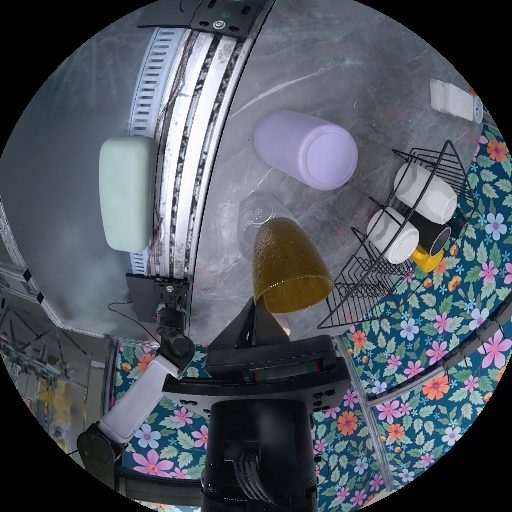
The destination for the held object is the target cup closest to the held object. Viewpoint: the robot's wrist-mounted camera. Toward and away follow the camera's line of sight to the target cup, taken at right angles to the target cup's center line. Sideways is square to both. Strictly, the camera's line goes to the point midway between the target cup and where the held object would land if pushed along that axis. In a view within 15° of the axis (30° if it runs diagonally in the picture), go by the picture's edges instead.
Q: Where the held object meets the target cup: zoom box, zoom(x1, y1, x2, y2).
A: zoom(160, 120, 350, 310)
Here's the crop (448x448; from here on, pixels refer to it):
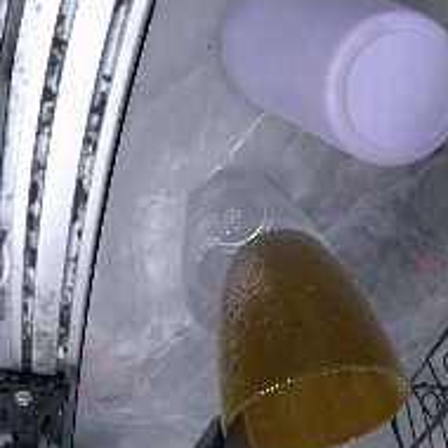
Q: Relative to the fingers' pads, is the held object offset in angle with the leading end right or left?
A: Left
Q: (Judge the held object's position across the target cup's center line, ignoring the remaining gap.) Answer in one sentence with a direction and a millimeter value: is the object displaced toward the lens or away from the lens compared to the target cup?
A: It is displaced 18.5 mm toward the lens.
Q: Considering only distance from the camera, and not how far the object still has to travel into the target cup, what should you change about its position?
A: Move it farther from the camera
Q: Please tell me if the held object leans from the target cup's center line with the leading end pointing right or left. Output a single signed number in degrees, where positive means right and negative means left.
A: 6
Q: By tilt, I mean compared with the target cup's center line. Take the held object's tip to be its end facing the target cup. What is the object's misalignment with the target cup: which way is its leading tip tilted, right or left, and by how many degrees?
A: Right, 6 degrees
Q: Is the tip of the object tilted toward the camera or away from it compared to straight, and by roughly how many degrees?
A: Toward the camera, 8°
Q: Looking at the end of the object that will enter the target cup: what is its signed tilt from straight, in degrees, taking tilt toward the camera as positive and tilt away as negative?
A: 8°
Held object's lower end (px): [277, 266]
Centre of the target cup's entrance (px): [263, 289]
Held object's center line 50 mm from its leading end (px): [301, 352]
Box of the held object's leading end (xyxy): [227, 227, 326, 299]
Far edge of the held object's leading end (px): [290, 296]
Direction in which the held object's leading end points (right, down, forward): [-0.13, -0.78, 0.61]
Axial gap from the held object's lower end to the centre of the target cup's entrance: 10.6 mm
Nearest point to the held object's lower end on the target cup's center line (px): [268, 301]
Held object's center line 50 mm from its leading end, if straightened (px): [310, 337]
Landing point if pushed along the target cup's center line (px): [271, 254]
